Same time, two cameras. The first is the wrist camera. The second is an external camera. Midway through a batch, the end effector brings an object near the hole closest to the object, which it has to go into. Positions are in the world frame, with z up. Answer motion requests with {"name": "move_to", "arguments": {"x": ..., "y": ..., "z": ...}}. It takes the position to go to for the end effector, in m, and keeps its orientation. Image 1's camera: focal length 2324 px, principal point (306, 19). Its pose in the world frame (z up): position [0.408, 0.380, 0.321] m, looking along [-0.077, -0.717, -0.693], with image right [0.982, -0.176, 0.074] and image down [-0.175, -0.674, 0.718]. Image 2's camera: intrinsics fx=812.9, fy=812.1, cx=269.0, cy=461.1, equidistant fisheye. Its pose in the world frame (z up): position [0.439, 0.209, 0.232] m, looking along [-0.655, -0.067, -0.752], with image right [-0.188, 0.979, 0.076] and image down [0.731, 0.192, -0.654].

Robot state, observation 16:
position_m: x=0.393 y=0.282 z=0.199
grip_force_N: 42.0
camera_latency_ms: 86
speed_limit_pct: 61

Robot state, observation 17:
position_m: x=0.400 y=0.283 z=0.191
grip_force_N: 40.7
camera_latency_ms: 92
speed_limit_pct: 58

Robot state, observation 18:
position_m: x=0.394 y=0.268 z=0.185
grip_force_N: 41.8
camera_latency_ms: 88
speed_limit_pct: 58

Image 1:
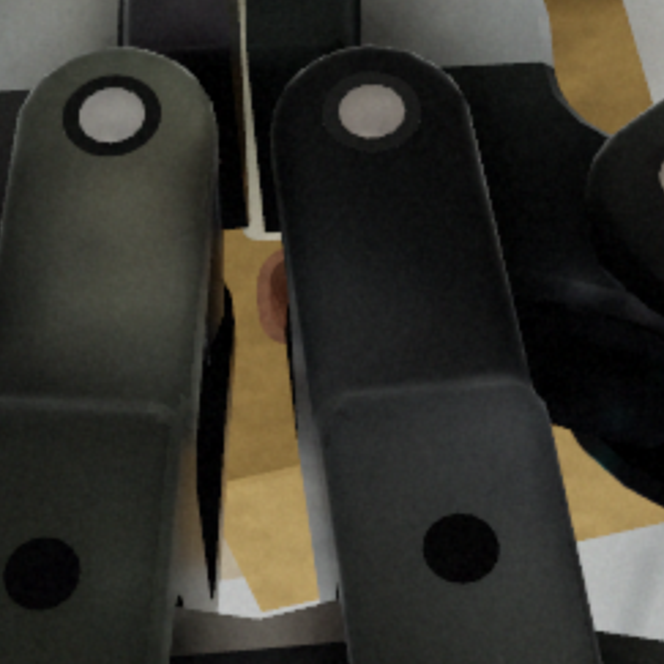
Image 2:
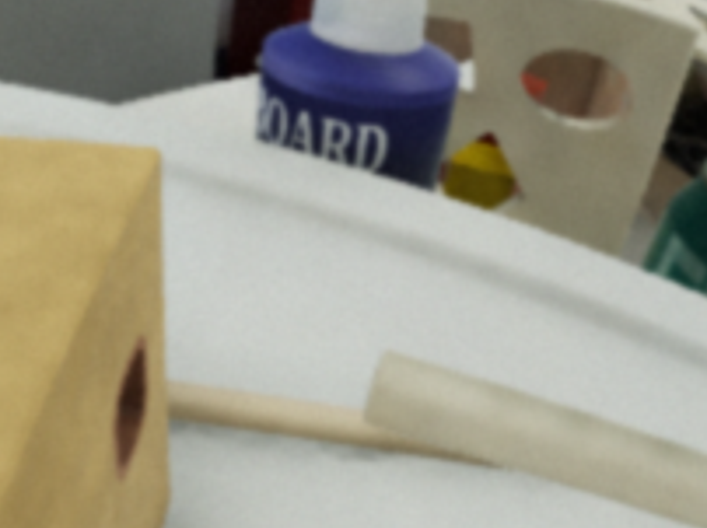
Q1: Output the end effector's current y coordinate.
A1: 0.268 m
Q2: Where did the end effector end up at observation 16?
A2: x=0.393 y=0.282 z=0.199
